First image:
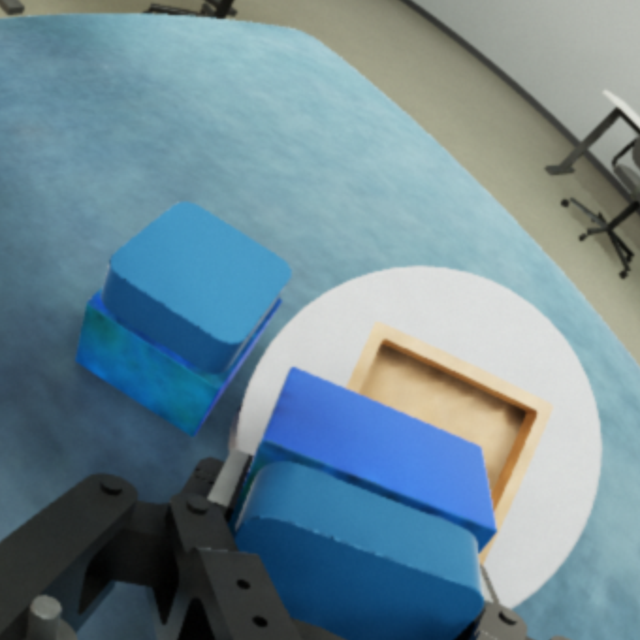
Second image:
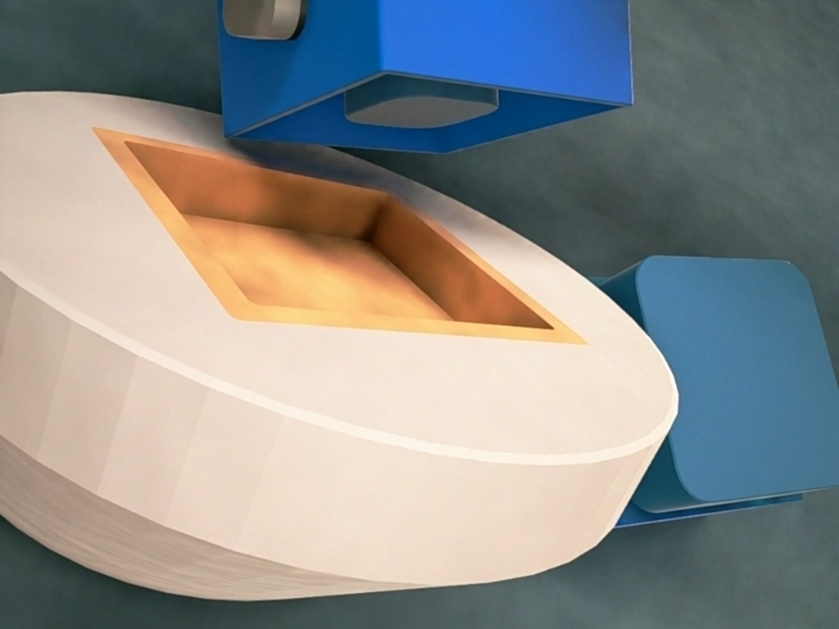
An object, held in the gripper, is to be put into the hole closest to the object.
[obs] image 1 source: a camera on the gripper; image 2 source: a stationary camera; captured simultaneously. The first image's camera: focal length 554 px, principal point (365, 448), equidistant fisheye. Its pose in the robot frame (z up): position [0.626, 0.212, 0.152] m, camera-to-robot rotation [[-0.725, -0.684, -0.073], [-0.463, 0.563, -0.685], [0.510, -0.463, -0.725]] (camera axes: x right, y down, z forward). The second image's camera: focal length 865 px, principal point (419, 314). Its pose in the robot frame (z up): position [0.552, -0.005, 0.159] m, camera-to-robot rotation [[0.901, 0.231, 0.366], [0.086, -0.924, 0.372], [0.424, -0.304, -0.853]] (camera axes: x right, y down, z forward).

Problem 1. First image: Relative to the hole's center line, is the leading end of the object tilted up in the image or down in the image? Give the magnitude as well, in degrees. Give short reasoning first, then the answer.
Leading end at (348, 483)
50 mm back along its center line: (331, 605)
If it were straight, that would be at (351, 510)
The difference has a component of 103.2 px down in the image
At about 4.01 px/mm, that's 103.2 / 4.01 = 25.7 mm
Its tail end leans asin(25.7 / 50) = 31° that way, so its leading end points up in the image
=> 31° up
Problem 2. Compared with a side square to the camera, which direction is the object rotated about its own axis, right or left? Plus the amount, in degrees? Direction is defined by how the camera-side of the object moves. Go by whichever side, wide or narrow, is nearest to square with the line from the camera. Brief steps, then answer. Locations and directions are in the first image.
Across its leading end, its midline runs from (257, 446) to (434, 516)
Square to the camera, that would run from (252, 469) to (444, 495)
So it's rolled about 17° right
=> 17° right
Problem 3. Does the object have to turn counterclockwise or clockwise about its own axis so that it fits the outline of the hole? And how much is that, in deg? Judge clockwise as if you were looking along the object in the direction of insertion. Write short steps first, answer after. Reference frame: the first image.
Across its leading end, its midline runs from (257, 446) to (434, 516)
Matched to the hole, that would run from (256, 447) to (435, 515)
So it's rolled about 1° clockwise
=> 1° counterclockwise
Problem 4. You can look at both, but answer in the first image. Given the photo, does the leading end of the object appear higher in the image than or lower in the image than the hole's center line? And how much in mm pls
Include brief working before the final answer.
Leading end at (348, 483), hole at (427, 455)
Gap along the axis ≈ 20.7 mm
Pushed straight in, it lands at (348, 475)
Its miss has a component of 19.9 px down in the image
Scale that way ≈ 2.8 px/mm
Offset = 19.9 / 2.8 = 7.1 mm
=> 7.1 mm lower
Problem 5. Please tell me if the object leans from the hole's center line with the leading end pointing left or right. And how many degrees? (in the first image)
6° right
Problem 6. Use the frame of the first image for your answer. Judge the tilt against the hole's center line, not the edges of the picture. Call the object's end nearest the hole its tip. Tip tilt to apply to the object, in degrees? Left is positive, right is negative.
+6°
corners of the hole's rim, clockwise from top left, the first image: (383, 338), (538, 411), (468, 567), (310, 500)
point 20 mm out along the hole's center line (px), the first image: (437, 460)
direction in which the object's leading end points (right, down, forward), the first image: [0.06, -0.57, 0.82]
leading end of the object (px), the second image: (421, 122)
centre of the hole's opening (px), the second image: (337, 234)
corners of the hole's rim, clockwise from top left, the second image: (122, 140), (387, 192), (557, 330), (251, 304)
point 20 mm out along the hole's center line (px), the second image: (373, 134)
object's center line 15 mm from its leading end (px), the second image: (418, 50)
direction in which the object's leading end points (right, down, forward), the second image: [0.05, 1.00, 0.02]
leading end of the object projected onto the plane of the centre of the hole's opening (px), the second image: (387, 211)
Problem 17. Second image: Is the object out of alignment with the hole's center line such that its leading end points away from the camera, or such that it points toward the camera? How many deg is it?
22° toward
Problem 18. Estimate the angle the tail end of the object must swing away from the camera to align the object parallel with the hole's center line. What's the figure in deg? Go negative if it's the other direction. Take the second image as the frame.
-22
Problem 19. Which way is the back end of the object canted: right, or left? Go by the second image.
It's canted left.
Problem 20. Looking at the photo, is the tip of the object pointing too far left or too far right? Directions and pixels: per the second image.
It's pointing too far right.
